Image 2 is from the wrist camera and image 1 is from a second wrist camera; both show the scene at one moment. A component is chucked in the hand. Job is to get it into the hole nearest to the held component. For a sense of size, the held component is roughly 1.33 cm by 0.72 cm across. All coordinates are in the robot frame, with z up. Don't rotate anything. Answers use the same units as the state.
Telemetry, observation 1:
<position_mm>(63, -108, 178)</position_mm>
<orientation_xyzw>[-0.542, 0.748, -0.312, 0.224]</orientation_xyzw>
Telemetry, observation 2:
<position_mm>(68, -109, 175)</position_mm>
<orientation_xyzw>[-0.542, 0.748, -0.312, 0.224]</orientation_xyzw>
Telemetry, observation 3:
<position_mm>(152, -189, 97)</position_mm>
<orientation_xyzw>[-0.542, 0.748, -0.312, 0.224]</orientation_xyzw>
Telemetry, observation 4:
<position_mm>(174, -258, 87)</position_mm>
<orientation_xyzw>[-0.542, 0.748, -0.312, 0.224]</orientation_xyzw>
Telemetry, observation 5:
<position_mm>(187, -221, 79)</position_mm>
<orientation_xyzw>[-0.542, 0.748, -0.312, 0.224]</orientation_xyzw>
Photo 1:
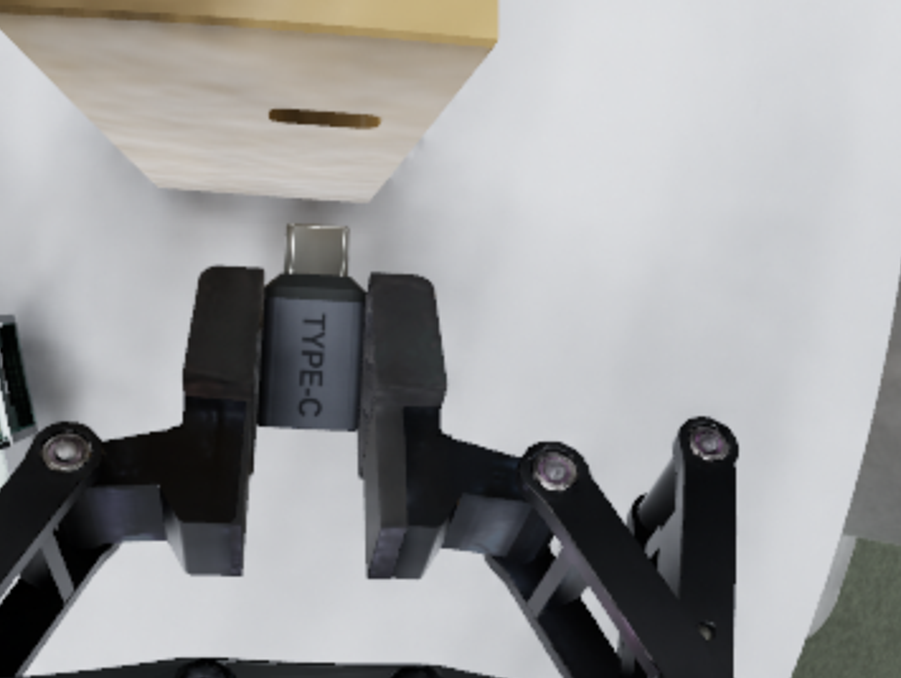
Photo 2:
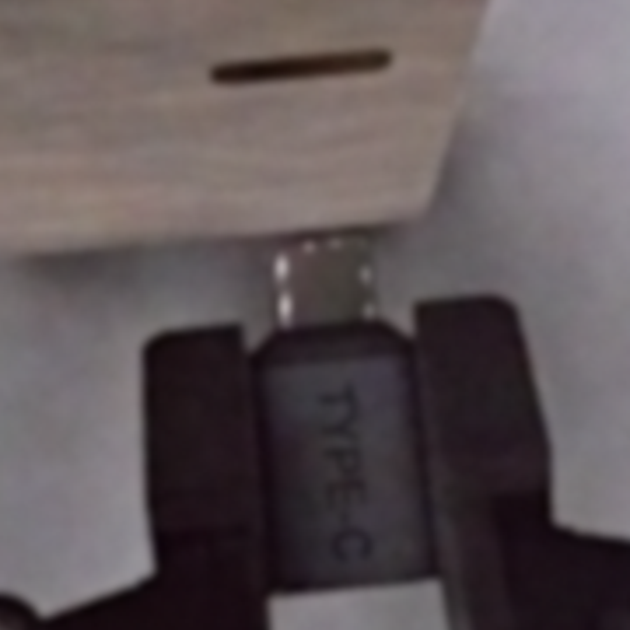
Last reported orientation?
[-0.542, 0.748, -0.312, 0.224]
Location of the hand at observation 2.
(68, -109, 175)
